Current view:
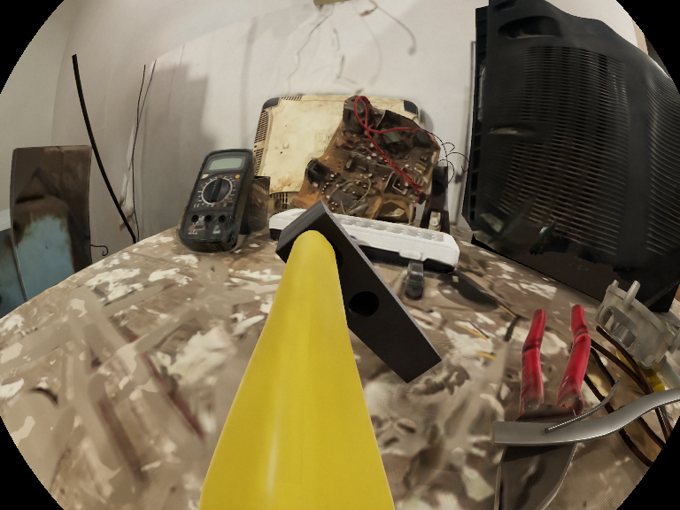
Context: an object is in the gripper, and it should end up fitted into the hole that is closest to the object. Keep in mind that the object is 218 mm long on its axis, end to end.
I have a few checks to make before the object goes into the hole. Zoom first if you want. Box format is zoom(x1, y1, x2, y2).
zoom(200, 170, 410, 380)
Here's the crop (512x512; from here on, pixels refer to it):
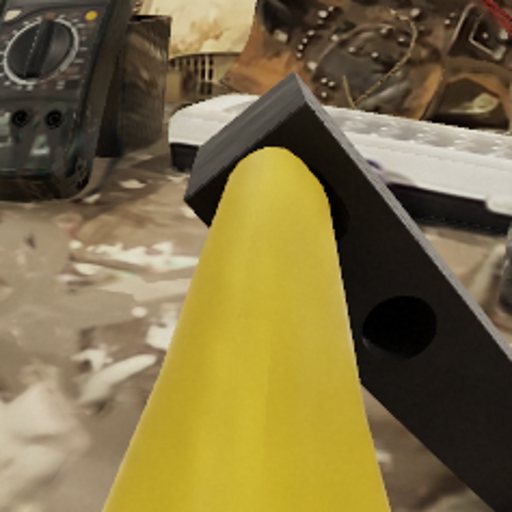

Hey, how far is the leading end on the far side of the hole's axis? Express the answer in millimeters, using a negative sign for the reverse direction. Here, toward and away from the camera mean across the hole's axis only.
-5.1

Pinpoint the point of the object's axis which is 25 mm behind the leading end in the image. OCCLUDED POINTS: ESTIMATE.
(272, 269)

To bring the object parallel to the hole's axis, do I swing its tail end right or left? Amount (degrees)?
4 deg right

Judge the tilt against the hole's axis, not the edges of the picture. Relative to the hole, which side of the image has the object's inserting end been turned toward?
Right

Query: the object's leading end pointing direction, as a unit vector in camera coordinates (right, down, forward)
[-0.06, -0.38, 0.92]

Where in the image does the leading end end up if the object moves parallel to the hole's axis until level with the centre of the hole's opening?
(278, 185)

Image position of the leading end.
(278, 191)

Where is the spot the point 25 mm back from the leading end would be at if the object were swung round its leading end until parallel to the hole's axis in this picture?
(287, 265)

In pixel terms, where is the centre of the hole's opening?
(297, 213)
